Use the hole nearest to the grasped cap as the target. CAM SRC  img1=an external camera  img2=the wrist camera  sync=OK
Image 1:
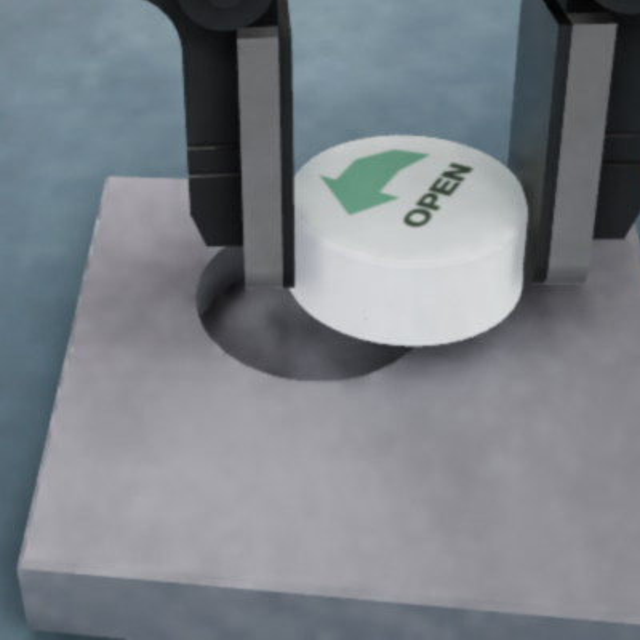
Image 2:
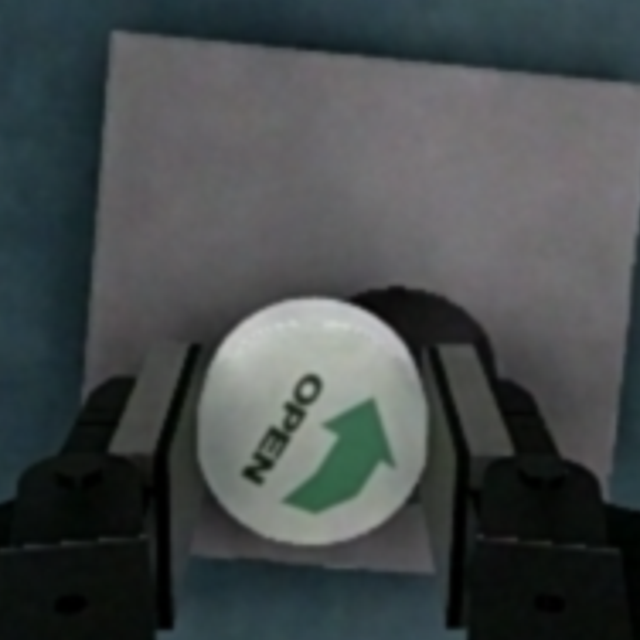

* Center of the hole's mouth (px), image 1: (311, 296)
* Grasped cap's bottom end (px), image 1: (401, 274)
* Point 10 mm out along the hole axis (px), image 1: (312, 244)
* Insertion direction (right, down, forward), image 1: [0.10, 0.78, 0.61]
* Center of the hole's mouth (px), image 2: (396, 397)
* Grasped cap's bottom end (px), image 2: (312, 405)
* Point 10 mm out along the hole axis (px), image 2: (401, 411)
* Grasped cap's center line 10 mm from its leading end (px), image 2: (313, 427)
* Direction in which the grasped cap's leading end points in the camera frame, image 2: [-0.04, -0.18, 0.98]
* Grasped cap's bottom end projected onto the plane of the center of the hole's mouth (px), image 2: (313, 400)
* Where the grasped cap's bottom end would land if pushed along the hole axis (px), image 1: (400, 293)
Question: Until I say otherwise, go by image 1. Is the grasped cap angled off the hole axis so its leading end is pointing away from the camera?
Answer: No
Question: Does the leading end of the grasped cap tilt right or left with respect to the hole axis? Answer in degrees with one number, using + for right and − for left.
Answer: 1
